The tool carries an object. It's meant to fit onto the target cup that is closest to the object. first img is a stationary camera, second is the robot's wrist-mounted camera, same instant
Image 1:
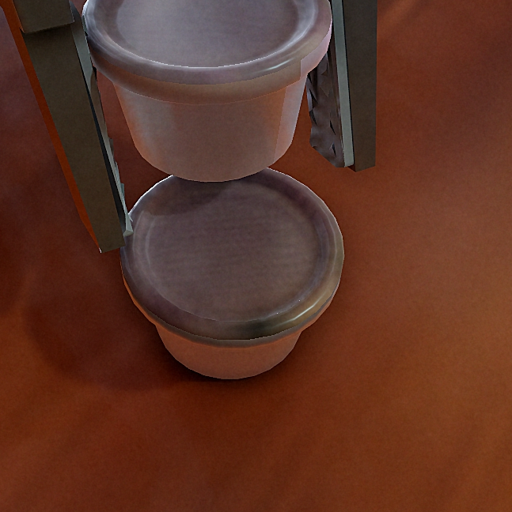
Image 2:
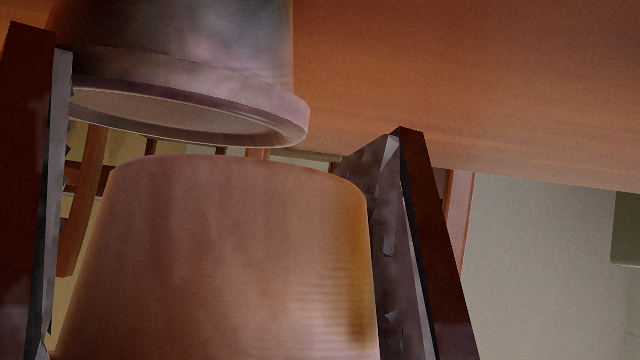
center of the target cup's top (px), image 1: (232, 240)
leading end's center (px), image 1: (213, 132)
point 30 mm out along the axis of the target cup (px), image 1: (238, 118)
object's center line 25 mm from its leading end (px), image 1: (207, 10)
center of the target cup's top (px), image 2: (163, 121)
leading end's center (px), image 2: (241, 182)
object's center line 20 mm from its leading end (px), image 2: (223, 353)
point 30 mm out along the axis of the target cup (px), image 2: (129, 333)
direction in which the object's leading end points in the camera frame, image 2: [0.08, -0.98, 0.20]
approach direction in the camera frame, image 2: [0.14, -0.99, 0.09]
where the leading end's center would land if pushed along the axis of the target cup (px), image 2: (250, 116)
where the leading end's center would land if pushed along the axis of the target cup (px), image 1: (213, 162)
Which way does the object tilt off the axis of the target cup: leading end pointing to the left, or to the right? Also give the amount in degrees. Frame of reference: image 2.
left, 2.1°
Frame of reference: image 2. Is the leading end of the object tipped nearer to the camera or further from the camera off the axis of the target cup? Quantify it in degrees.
further, 6.6°
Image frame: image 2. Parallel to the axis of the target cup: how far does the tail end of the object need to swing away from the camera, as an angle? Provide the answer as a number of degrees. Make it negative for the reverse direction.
+6.6
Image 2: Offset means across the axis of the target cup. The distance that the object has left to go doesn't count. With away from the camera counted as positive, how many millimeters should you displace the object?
16.5 mm
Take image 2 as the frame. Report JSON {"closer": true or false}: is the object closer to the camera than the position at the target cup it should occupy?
{"closer": true}
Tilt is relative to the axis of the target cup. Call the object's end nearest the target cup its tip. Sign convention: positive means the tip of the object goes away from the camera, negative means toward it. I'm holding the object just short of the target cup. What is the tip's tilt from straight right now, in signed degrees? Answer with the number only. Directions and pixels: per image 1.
-6.1
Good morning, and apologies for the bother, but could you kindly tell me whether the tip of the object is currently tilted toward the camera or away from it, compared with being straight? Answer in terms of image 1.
Toward
